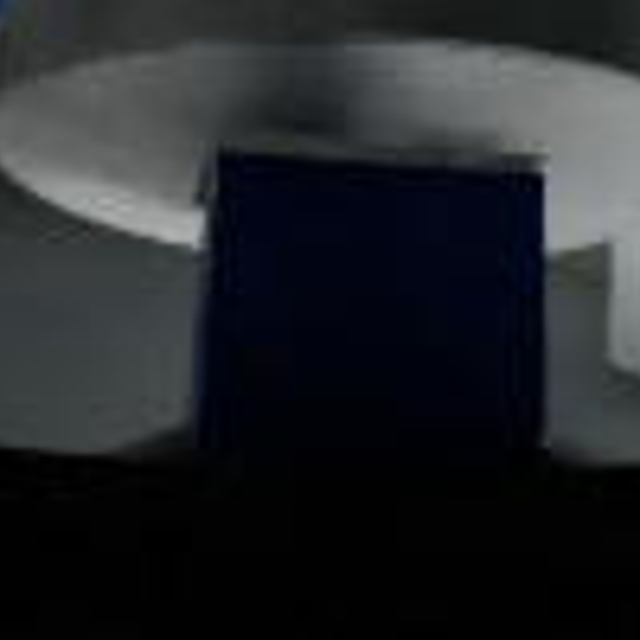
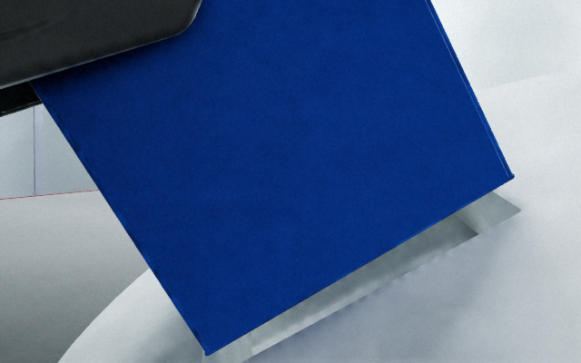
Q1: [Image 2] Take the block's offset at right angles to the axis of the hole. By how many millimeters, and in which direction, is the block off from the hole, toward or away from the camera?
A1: 0.9 mm away from the camera
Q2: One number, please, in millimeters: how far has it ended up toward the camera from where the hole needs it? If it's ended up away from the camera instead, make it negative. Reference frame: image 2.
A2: -0.9 mm
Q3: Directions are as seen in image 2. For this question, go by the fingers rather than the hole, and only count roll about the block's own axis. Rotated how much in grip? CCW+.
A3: -10°
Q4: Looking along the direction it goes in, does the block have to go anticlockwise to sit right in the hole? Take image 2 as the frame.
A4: No
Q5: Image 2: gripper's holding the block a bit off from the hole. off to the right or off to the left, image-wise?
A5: to the right
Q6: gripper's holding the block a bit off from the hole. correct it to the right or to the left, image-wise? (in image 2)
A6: to the left
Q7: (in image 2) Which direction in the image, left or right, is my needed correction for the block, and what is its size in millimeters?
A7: Left, 0.7 mm
